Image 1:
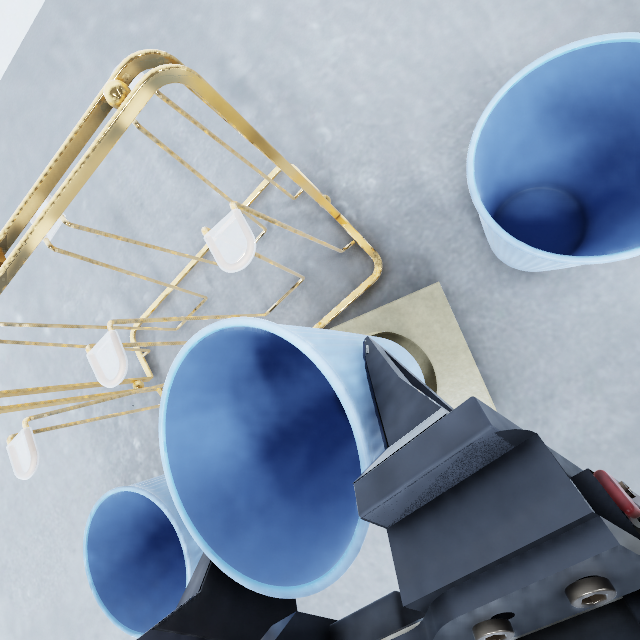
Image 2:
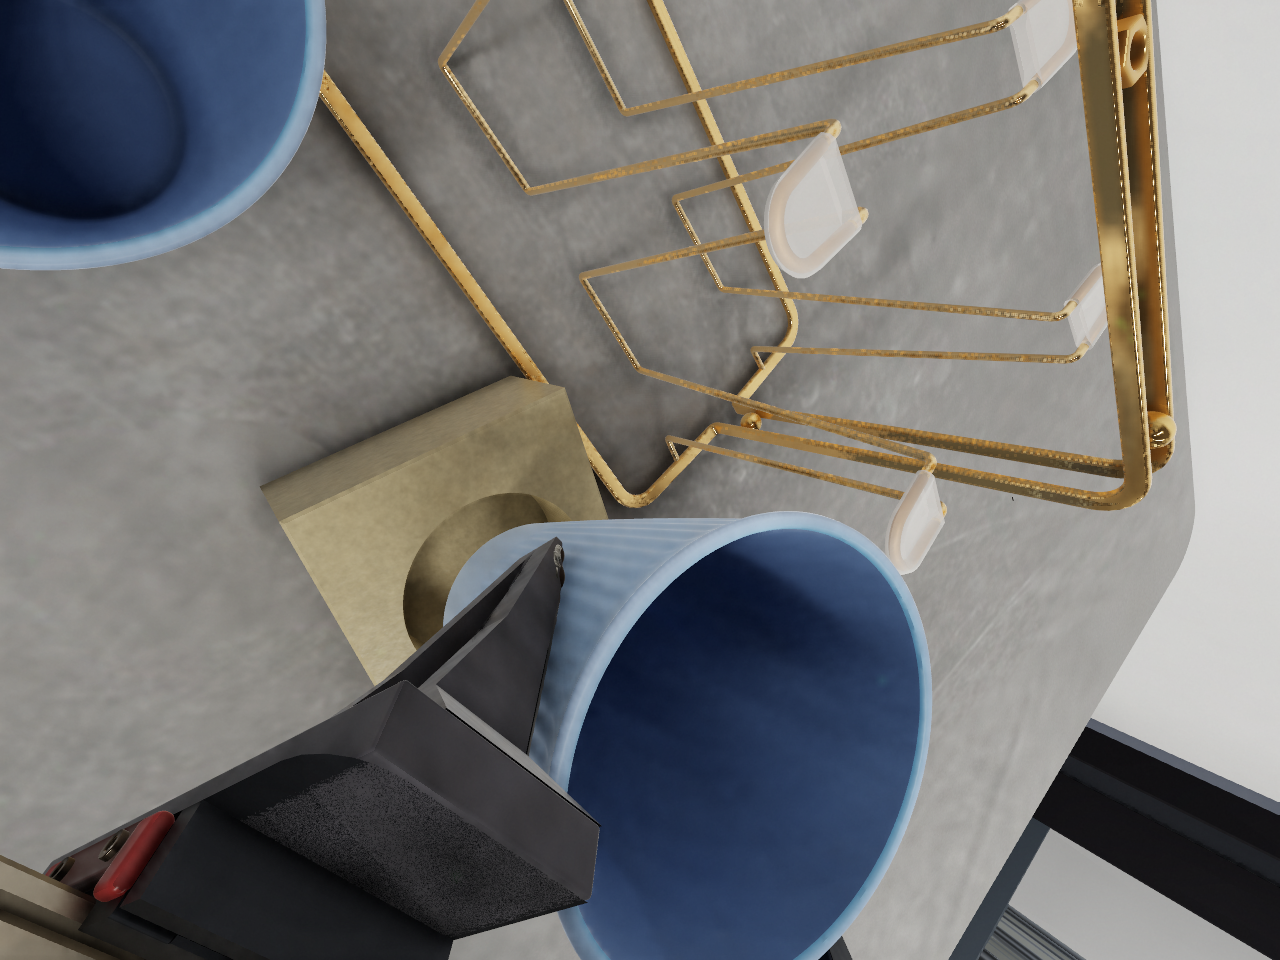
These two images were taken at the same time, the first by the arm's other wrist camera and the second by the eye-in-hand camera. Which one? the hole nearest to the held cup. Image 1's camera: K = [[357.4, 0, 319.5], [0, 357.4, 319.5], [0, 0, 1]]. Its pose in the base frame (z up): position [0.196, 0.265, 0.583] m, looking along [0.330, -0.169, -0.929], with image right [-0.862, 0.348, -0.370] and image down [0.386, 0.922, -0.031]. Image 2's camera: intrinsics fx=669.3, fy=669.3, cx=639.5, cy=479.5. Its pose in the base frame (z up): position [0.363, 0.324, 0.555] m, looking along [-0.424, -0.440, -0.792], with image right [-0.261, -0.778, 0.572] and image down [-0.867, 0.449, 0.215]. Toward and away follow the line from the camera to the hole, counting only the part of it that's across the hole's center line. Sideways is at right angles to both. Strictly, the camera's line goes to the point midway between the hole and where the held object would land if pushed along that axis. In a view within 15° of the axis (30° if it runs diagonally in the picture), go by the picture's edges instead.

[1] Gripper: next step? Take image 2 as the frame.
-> Swing the held cup's back end 4° toward the bottom of the picture and 9° away from the viewer, pivoting on its leading end. Move the held cup 1.5 mm toward the viewer. Then guide it straight in.
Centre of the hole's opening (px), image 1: [382, 383]
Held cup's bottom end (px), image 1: [376, 386]
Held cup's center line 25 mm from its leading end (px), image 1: [357, 396]
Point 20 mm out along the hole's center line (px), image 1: [374, 388]
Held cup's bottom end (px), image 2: [534, 614]
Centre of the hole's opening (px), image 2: [502, 588]
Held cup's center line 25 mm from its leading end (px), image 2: [570, 635]
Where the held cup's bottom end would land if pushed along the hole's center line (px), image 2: [506, 590]
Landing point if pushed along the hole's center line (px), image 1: [383, 382]
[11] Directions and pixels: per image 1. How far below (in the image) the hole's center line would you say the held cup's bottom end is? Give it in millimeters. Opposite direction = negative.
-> -1.1
